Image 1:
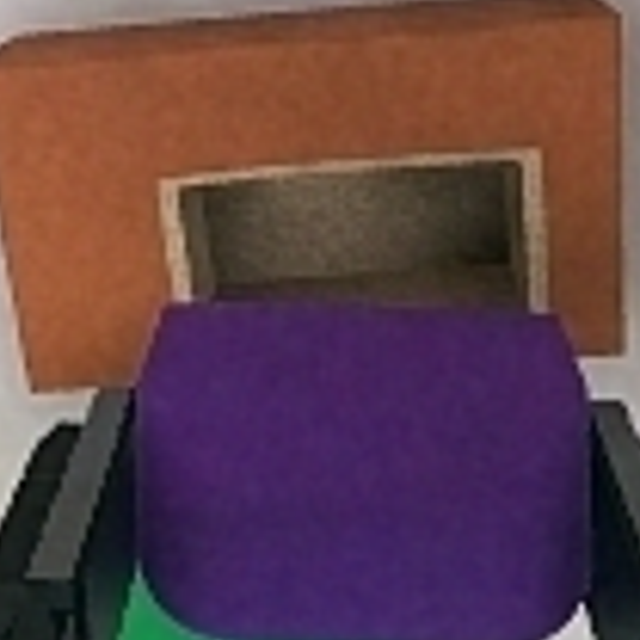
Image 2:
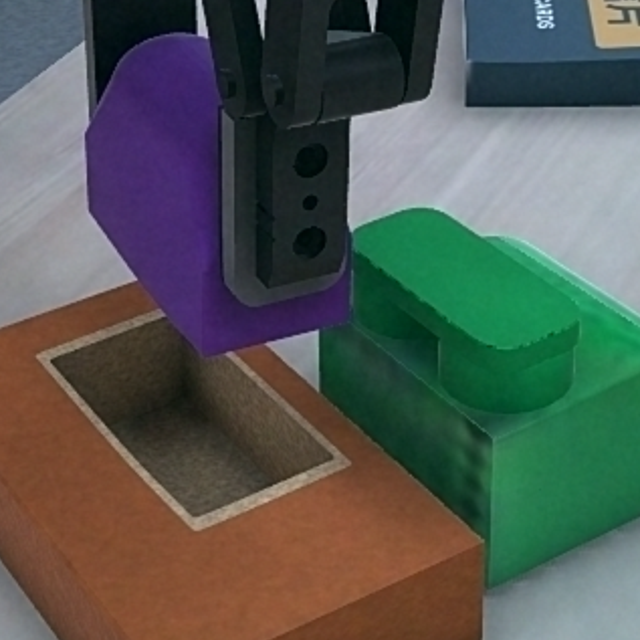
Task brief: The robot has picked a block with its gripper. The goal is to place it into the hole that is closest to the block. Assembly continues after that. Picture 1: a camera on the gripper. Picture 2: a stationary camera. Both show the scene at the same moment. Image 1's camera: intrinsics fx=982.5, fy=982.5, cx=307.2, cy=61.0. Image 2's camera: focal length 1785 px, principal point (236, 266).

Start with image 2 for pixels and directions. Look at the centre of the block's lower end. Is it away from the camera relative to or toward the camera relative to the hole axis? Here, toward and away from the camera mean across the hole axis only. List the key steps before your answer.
Image 2: leading end at (210, 267), hole at (184, 407)
Image 1: leading end at (358, 384), hole at (355, 251)
Let g be the gap along the axis, d the offset away from image 2's camera, and s the offset to the right in image 2
s ≈ 7.5 mm
In image 2 it looks 27.3 mm out along the axis: 0.81 g + 0.59 d - 0.01 s = 27.3
In image 1 it looks -0.2 mm across the axis (right is positive): 0.91 d - 0.41 s = -0.2
Solving: g = 31.5 mm, d = 3.2 mm
Answer: away
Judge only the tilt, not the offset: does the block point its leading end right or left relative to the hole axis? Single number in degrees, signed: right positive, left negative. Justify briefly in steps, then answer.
Leading end at (210, 267)
30 mm back along its center line: (210, 132)
If it were straight, that would be at (200, 134)
The difference has a component of 10.1 px right
At about 5.23 px/mm, that's 10.1 / 5.23 = 1.9 mm
Its tail end leans asin(1.9 / 30) = 4° that way, so its leading end points left
Answer: -4
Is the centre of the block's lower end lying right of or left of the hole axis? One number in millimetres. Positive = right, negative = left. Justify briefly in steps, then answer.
Leading end at (210, 267), hole at (184, 407)
Gap along the axis ≈ 31.6 mm
Pushed straight in, it lands at (219, 395)
Its miss has a component of 35.8 px right
Scale that way ≈ 4.8 px/mm
Offset = 35.8 / 4.8 = 7.5 mm
Answer: +7.5
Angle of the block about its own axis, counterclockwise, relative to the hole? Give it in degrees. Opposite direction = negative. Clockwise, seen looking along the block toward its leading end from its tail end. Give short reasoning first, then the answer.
Across its leading end, its midline runs from (137, 282) to (280, 252)
Matched to the hole, that would run from (141, 287) to (276, 248)
So it's rolled about 6° clockwise
Answer: -6
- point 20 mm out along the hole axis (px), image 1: (357, 303)
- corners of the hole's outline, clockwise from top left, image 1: (175, 183), (523, 156), (530, 318), (196, 341)
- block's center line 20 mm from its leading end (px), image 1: (360, 474)
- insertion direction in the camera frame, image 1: [0.03, -0.26, 0.97]
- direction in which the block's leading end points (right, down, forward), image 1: [0.03, -0.32, 0.95]
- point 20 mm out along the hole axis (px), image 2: (177, 327)
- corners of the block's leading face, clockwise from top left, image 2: (84, 212), (219, 186), (350, 328), (199, 363)
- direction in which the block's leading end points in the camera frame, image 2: [-0.01, 0.86, 0.51]
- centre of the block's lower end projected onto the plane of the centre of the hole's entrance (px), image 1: (355, 290)
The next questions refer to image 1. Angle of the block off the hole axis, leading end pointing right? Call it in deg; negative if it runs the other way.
0
